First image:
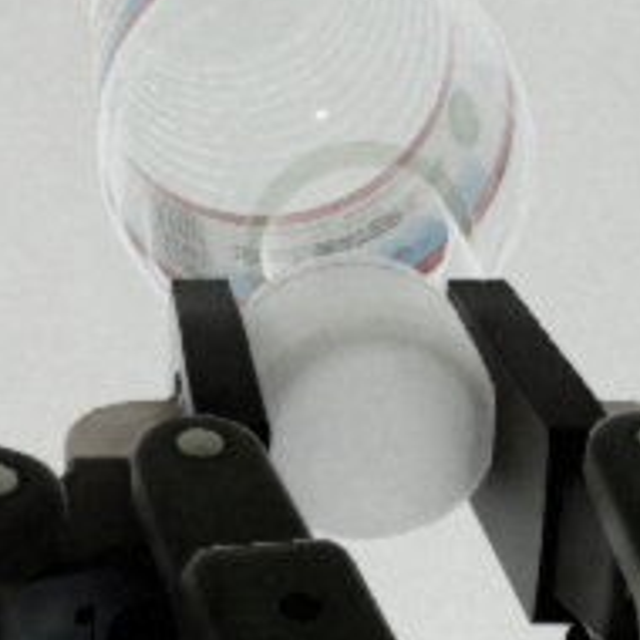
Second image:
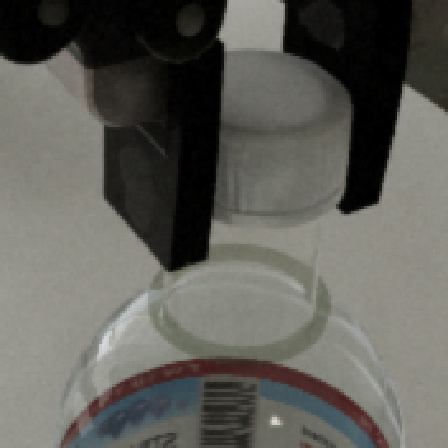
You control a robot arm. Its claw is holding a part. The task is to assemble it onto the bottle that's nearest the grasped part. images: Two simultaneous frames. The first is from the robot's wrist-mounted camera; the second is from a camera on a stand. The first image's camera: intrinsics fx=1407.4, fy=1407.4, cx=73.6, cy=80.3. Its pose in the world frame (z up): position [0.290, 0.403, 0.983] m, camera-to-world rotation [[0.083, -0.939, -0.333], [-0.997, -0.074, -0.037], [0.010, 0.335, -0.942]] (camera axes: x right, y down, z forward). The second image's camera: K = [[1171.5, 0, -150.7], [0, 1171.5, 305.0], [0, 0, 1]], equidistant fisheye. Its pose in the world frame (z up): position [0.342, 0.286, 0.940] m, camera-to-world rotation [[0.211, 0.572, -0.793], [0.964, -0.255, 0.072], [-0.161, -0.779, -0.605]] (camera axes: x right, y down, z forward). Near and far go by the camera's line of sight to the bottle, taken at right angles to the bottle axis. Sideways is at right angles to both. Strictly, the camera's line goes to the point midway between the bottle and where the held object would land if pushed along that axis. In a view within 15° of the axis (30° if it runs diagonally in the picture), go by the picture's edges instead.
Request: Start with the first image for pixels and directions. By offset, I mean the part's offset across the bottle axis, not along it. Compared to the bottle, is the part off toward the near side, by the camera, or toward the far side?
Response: Toward the far side, 3 mm.
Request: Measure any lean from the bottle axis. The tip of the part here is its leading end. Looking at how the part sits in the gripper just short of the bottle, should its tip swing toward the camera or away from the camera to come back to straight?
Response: Its tip should swing 3° toward the camera.
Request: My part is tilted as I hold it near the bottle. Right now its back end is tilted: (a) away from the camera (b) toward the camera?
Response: b
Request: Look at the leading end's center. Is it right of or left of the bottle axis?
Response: Left
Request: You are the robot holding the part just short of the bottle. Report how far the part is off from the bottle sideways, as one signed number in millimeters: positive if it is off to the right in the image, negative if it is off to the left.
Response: -7 mm
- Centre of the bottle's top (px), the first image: (359,253)
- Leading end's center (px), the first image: (343,366)
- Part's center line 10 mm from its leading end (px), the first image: (359,411)
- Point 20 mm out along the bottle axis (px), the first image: (395,333)
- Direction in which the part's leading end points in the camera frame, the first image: [0.00, -0.29, 0.96]
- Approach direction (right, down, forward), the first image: [-0.01, -0.33, 0.94]
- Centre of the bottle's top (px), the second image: (239,297)
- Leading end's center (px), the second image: (254,173)
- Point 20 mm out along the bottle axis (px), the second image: (244,191)
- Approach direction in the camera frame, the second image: [0.16, 0.78, 0.61]
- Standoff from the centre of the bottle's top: 19 mm
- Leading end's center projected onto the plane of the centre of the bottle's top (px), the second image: (250,270)
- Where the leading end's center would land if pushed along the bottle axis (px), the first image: (315,290)
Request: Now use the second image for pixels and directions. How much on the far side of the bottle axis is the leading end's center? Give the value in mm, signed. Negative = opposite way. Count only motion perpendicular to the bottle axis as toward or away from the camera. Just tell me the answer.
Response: 7
